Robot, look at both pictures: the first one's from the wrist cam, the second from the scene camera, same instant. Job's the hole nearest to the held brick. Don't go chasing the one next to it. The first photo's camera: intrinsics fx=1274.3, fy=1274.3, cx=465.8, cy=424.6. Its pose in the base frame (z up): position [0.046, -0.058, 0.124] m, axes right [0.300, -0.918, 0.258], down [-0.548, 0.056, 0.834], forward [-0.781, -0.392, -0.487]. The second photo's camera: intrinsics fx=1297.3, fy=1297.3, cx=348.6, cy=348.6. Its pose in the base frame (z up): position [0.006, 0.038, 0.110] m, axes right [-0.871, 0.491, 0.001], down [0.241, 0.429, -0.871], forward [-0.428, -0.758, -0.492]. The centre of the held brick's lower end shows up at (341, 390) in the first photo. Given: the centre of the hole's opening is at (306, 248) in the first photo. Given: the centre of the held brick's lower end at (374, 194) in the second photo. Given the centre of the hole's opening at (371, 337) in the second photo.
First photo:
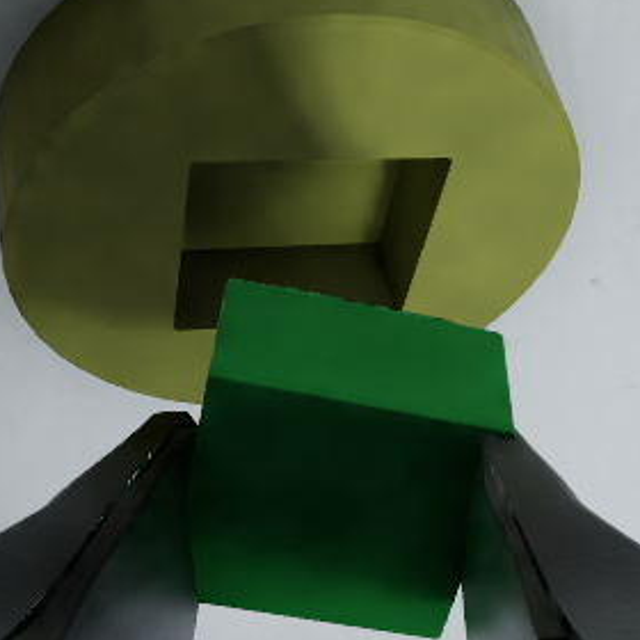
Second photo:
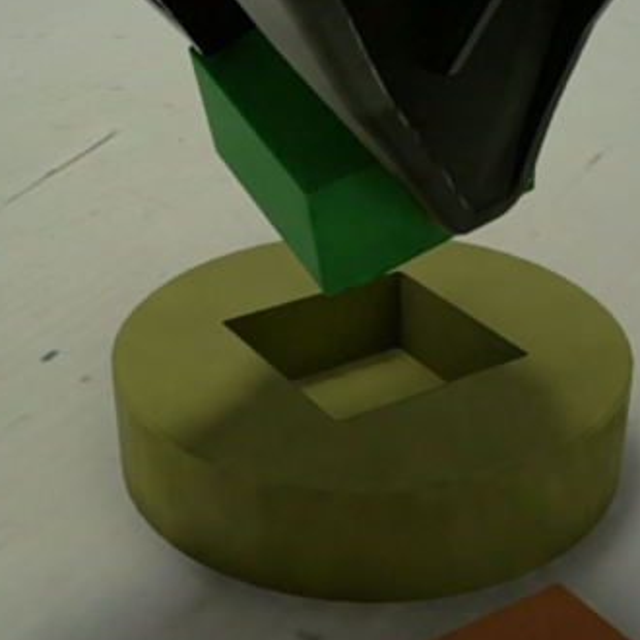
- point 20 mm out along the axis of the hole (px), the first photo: (338, 372)
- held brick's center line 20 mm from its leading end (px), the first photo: (335, 496)
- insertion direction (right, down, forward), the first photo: [-0.26, -0.83, 0.49]
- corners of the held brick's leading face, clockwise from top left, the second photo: (246, 179), (405, 100), (508, 210), (339, 299)
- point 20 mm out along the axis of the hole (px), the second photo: (373, 212)
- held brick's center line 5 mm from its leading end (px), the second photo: (370, 169)
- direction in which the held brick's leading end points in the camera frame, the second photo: [0.11, 0.59, 0.80]
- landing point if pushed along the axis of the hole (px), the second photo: (372, 338)
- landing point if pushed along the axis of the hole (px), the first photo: (305, 248)

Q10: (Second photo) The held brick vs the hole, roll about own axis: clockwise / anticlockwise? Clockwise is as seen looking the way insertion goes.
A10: clockwise

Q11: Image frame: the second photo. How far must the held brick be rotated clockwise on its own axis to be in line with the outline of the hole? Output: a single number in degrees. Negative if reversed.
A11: -4

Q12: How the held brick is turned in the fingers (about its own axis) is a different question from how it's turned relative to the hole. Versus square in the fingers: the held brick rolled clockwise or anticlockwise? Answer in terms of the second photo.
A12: clockwise

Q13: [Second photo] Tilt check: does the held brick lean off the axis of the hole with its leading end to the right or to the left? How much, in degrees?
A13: right, 6°

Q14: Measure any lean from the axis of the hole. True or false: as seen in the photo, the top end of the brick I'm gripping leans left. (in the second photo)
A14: True

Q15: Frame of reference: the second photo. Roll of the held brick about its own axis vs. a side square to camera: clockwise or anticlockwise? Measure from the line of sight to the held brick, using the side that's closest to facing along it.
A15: anticlockwise

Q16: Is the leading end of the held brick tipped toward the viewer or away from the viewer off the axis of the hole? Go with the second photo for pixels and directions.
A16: away

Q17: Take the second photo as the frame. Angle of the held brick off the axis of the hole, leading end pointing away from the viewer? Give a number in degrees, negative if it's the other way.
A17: +25
